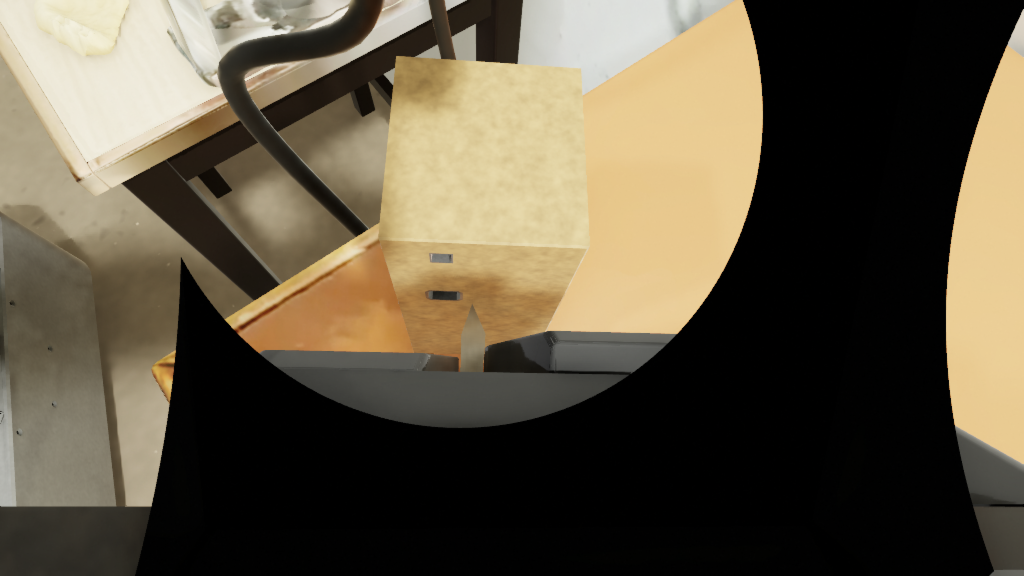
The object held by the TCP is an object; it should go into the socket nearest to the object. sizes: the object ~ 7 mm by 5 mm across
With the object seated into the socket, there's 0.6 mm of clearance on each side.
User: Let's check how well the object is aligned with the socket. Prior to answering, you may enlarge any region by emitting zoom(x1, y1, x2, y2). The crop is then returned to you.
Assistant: zoom(390, 250, 530, 390)
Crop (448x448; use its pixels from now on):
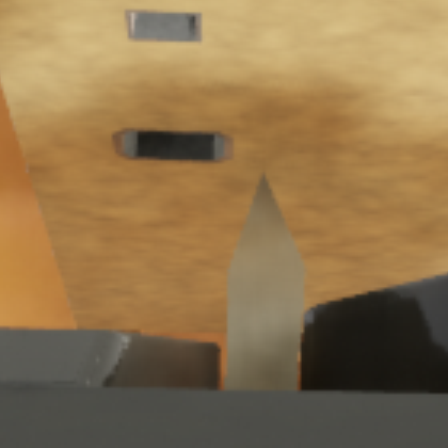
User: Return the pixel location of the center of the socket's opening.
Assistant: x=173, y=146
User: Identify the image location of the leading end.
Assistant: x=264, y=172
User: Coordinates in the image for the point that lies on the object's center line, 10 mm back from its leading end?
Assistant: x=261, y=294
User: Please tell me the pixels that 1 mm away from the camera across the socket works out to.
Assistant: 4.3
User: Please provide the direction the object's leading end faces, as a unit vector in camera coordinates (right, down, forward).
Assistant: [0.00, -0.94, 0.35]
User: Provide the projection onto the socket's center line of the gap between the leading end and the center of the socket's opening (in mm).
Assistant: 2.0
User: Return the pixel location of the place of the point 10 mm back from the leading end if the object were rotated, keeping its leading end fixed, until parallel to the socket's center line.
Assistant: x=260, y=294
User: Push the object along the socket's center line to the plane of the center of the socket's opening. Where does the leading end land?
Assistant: x=265, y=149
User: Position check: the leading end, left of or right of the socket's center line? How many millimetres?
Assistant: 7.3 mm right
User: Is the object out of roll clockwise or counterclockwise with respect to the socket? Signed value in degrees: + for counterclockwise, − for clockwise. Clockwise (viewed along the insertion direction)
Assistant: 3
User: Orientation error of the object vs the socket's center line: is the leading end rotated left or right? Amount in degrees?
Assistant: 0°
